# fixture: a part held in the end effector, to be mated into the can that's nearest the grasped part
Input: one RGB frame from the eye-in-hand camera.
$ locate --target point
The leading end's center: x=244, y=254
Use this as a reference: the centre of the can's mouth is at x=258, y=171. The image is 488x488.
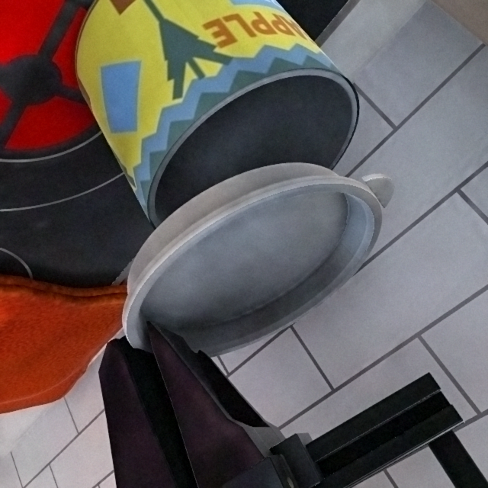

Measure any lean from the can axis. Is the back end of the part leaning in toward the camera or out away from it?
toward

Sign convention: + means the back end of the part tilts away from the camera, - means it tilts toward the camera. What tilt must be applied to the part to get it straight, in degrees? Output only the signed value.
+6.7

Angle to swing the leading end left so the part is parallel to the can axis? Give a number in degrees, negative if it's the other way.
1.5

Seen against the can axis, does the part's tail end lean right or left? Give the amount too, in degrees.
left, 1.5°
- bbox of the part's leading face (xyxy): [127, 161, 348, 323]
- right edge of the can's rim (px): x=353, y=108
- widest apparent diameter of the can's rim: 227 px
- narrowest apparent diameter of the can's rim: 119 px
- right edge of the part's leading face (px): x=347, y=190
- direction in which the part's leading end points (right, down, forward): [-0.43, -0.74, 0.51]
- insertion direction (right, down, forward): [-0.48, -0.77, 0.41]
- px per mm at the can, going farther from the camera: 2.0
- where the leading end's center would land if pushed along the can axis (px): x=208, y=196
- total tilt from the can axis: 6.9°
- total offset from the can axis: 0.0150 m
